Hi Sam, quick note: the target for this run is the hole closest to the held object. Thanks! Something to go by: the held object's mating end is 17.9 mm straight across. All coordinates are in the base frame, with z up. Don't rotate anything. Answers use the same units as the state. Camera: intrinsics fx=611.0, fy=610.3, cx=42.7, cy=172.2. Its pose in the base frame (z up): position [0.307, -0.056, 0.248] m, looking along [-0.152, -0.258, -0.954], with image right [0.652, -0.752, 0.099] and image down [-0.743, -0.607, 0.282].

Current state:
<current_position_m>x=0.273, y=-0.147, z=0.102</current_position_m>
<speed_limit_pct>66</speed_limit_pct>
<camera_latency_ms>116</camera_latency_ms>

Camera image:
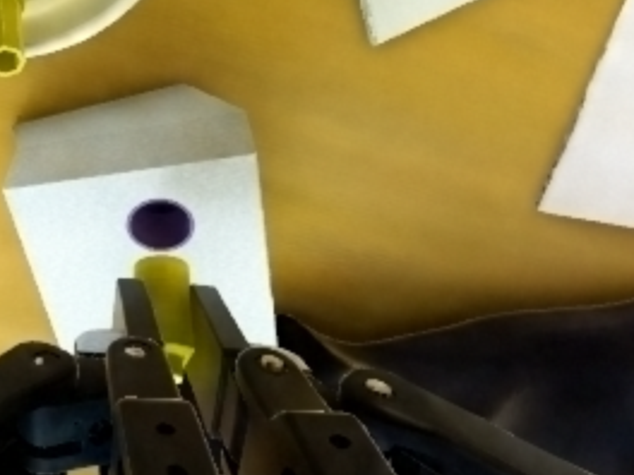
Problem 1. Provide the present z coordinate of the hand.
0.102 m
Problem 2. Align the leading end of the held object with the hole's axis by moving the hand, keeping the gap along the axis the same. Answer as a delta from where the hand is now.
x=-0.001, y=-0.001, z=0.000
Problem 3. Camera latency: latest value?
116 ms
